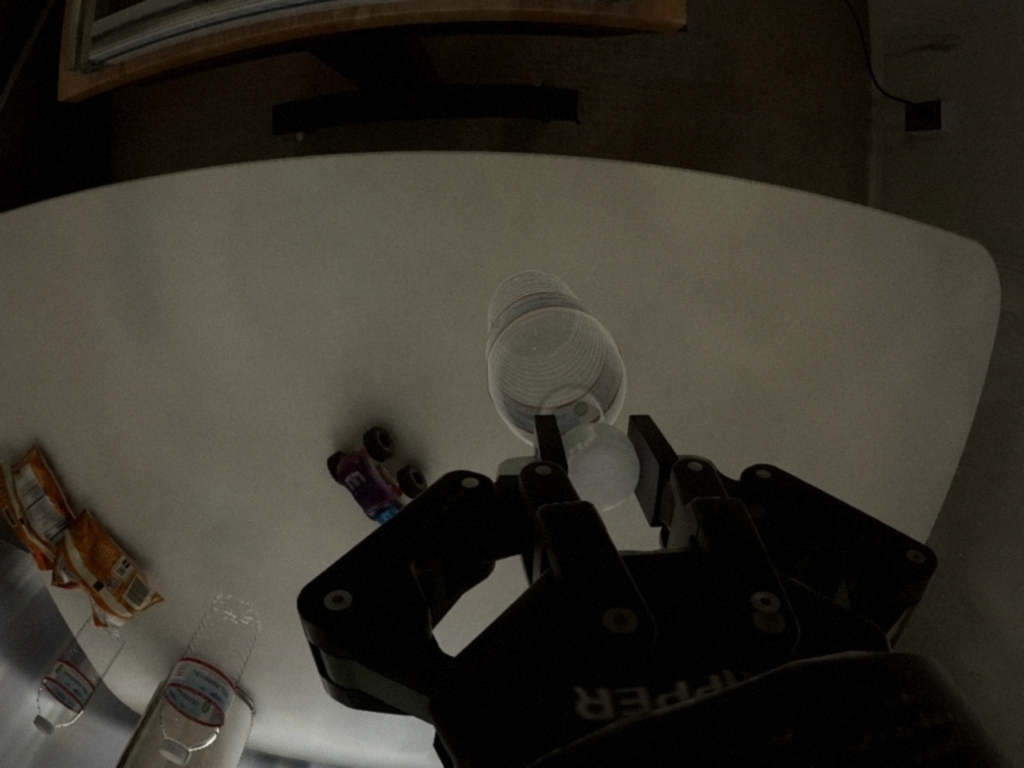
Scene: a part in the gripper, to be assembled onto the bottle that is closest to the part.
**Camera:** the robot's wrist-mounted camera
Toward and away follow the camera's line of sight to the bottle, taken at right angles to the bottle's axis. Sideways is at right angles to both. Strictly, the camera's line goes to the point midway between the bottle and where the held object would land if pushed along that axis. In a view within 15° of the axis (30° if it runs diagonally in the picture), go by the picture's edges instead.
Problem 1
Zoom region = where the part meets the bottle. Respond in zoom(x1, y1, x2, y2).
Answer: zoom(500, 380, 670, 550)
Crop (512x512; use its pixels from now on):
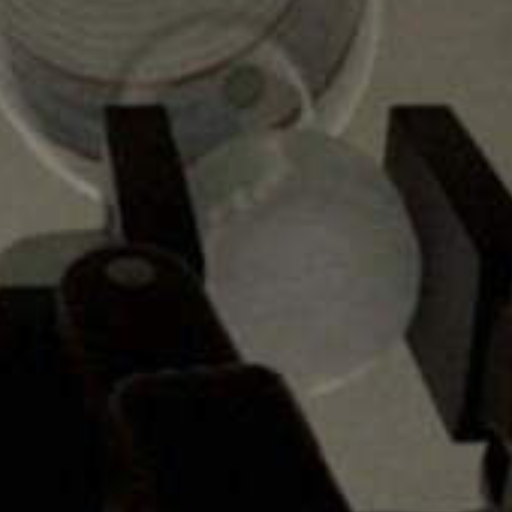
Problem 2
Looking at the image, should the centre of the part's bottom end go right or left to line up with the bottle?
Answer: Left
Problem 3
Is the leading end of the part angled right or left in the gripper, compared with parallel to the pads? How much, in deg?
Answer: 0°
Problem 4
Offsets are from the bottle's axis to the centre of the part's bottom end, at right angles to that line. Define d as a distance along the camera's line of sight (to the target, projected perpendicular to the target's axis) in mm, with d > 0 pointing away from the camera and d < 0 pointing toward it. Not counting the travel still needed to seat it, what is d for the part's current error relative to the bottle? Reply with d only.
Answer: 4.5
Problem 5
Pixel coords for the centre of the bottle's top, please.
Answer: (226, 149)
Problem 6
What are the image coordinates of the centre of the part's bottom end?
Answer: (278, 244)
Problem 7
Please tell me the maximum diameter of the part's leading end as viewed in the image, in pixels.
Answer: 258 px
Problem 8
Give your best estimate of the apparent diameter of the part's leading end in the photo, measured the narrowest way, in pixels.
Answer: 221 px
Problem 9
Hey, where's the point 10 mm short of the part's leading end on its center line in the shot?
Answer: (294, 289)
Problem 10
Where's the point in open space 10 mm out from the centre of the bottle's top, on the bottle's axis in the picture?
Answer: (239, 187)
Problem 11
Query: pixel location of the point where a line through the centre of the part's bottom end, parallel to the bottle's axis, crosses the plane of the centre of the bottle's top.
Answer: (253, 175)
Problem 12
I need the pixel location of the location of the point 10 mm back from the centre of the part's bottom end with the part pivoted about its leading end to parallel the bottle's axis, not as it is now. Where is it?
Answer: (294, 290)
